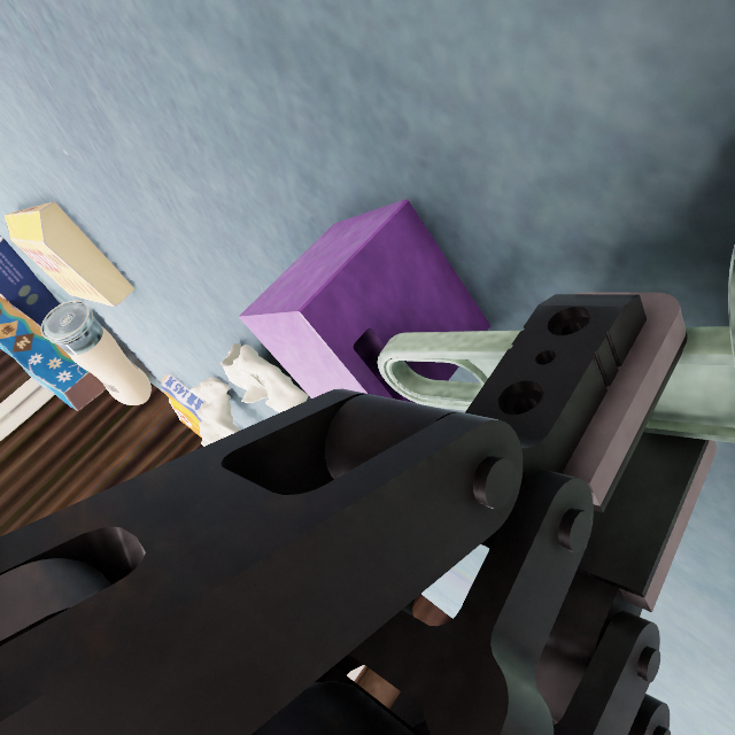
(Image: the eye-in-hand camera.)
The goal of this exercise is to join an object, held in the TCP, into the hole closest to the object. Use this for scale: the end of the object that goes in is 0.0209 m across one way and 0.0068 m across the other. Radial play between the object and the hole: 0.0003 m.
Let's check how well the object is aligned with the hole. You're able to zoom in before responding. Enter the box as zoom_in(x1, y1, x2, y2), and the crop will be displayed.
zoom_in(310, 270, 490, 450)
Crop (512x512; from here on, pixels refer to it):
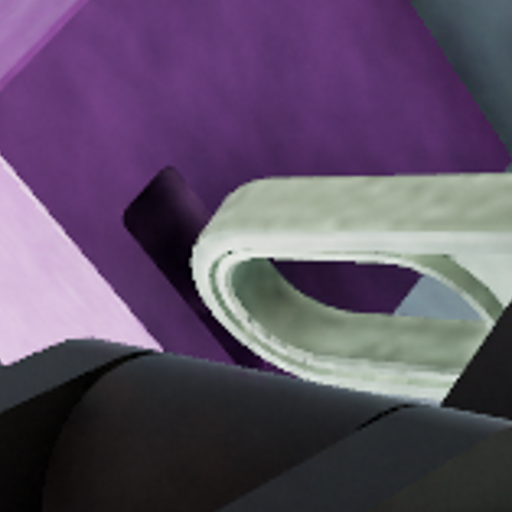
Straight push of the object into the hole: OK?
No. Swing the object's back end 12° toward the camera, pivoting on its leading end. Then slide it straight in.
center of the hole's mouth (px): (212,275)
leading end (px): (221,280)
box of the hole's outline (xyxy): [117, 160, 299, 385]
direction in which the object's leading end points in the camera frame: [-0.71, -0.04, 0.70]
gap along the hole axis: 1.4 mm
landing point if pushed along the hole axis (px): (213,280)
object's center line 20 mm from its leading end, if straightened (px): (366,291)
